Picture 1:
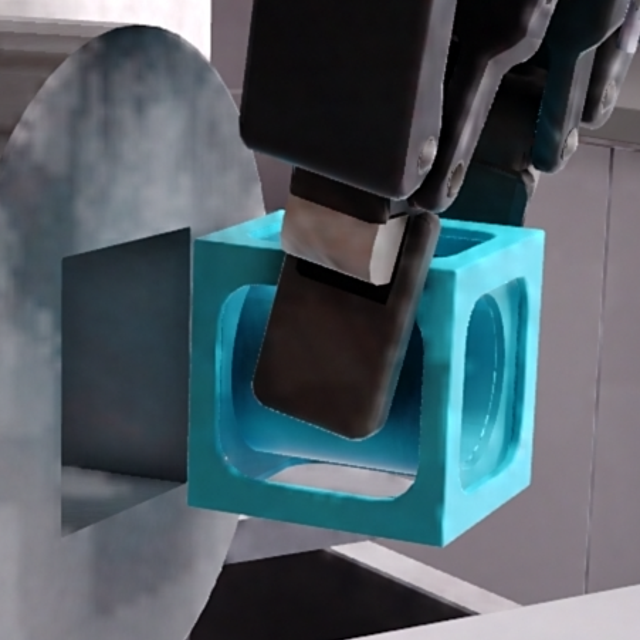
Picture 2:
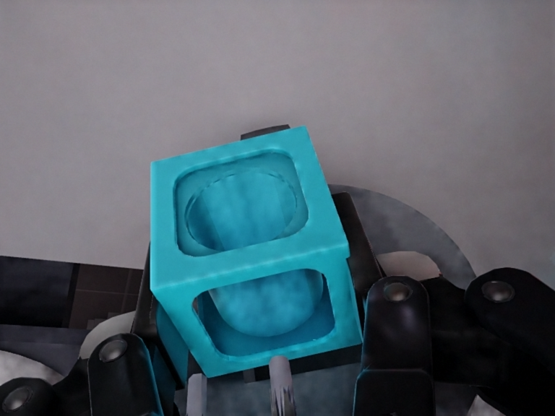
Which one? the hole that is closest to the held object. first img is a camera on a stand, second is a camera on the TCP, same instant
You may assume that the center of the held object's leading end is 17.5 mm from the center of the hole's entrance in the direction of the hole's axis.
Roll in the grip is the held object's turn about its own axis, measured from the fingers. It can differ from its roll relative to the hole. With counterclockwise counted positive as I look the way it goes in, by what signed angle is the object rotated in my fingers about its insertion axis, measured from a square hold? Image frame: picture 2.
2°

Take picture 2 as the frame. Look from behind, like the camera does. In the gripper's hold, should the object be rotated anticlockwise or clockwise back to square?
It should be rotated clockwise by 2 degrees.

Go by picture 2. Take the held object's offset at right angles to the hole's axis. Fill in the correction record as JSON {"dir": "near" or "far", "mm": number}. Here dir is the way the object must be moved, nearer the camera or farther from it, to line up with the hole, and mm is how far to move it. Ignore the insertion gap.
{"dir": "far", "mm": 4.3}

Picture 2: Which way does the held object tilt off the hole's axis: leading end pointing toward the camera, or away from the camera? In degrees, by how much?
toward, 1°

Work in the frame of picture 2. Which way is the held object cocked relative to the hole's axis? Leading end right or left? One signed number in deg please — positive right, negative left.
1

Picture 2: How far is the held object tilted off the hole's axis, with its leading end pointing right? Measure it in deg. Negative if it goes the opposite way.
1

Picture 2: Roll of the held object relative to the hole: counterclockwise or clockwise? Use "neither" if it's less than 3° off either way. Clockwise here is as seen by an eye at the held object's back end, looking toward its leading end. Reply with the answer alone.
neither

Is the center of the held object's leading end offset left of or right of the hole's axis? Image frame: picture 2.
left

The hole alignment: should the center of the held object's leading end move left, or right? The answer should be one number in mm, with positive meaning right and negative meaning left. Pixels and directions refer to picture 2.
9.2
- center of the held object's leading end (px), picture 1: (244, 350)
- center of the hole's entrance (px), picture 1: (128, 376)
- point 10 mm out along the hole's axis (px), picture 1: (180, 383)
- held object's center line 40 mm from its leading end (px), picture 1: (468, 380)
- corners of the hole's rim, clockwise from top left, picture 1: (61, 258), (191, 217), (187, 482), (60, 547)
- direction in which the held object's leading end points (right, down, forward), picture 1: [-0.91, -0.13, 0.40]
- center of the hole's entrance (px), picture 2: (303, 306)
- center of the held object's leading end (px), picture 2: (271, 296)
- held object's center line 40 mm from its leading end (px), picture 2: (241, 210)
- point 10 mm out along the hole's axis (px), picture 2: (299, 290)
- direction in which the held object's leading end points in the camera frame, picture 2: [0.18, 0.67, 0.71]
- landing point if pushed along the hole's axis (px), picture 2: (280, 324)
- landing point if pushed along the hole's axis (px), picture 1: (152, 339)
